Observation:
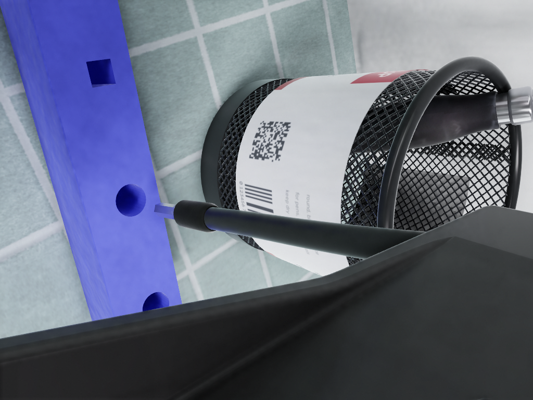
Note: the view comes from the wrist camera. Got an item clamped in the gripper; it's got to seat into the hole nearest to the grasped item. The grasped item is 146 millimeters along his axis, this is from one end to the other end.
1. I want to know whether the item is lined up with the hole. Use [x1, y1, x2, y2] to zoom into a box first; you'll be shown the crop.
[70, 130, 210, 270]
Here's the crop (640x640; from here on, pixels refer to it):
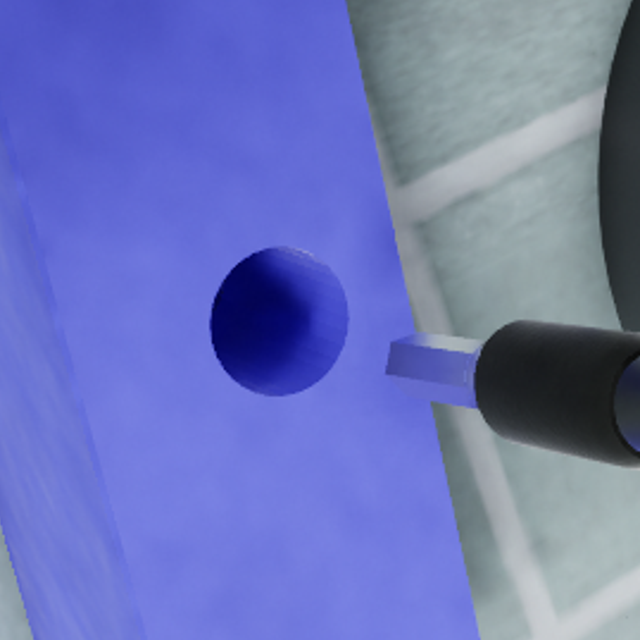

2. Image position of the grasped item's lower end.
[408, 363]

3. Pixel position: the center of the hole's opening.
[280, 321]

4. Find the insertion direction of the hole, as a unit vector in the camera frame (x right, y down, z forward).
[-0.66, -0.17, 0.73]

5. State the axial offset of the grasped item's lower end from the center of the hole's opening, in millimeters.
9.4

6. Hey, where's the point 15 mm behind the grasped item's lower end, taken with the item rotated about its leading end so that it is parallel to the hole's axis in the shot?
[523, 408]

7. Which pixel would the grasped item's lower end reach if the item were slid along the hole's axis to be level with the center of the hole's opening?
[344, 338]

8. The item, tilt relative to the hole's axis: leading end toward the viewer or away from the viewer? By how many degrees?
4.8° away

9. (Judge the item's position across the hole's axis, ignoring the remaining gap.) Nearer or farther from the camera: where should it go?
nearer

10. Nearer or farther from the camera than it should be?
farther

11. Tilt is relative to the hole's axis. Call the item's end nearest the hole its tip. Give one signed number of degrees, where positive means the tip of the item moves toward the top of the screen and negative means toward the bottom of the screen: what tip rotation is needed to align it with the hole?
6.0
